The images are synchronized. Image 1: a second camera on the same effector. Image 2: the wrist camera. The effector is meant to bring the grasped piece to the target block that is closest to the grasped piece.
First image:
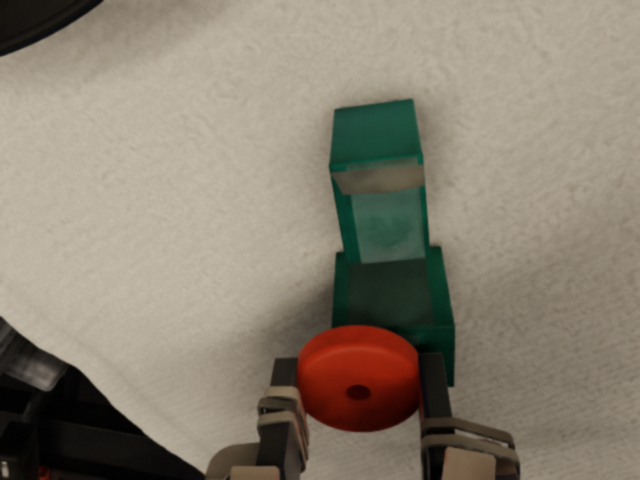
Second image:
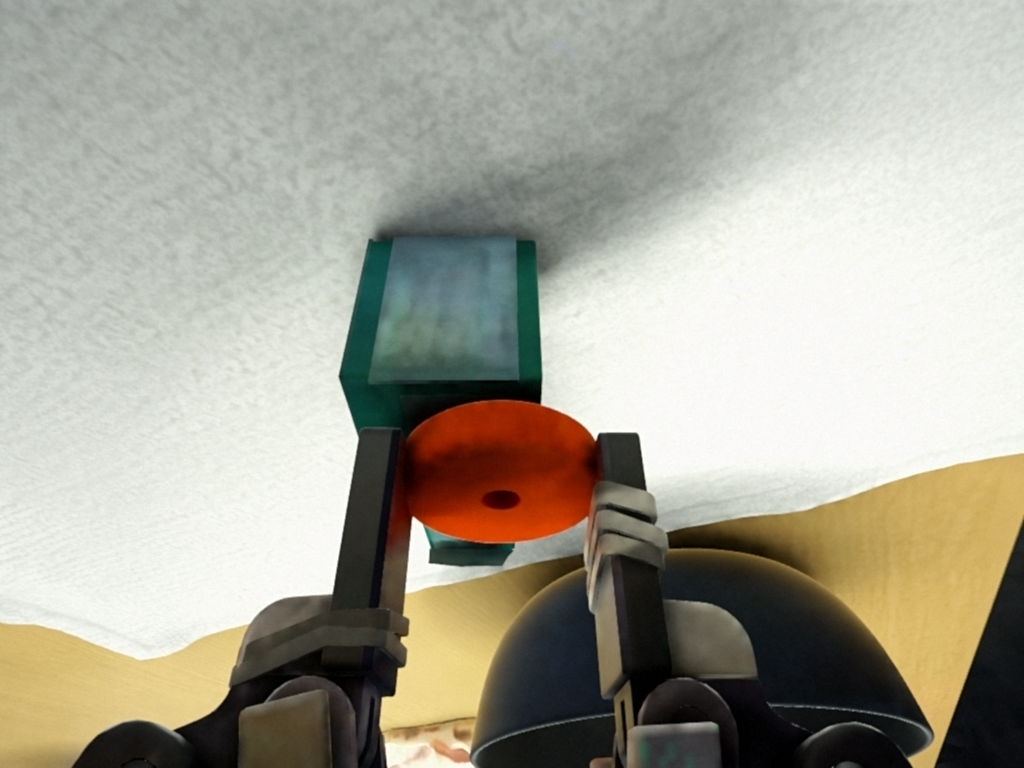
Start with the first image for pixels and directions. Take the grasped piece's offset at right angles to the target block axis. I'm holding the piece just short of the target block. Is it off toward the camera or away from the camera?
It's off toward the camera.
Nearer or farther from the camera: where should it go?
farther
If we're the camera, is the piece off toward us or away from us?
toward us
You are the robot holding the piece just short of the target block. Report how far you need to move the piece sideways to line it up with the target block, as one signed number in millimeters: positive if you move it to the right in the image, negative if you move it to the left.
+10 mm
